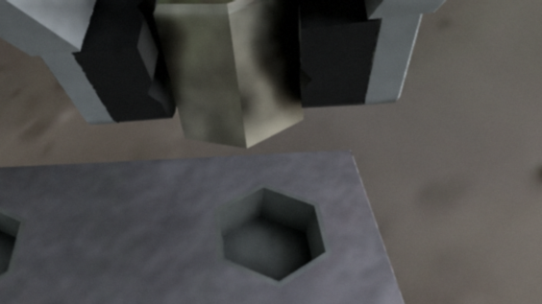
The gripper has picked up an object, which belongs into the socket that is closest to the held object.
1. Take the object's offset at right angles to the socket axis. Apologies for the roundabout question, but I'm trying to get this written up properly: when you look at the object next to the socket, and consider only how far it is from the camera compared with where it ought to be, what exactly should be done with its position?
Move it closer to the camera
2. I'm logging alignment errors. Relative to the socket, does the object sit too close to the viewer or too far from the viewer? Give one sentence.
It sits too far from the viewer.
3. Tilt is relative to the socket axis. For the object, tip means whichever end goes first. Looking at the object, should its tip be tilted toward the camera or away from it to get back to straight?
away
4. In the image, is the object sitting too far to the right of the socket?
No
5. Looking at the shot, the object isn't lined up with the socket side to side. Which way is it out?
Left
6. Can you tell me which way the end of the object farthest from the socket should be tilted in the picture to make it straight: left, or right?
Right
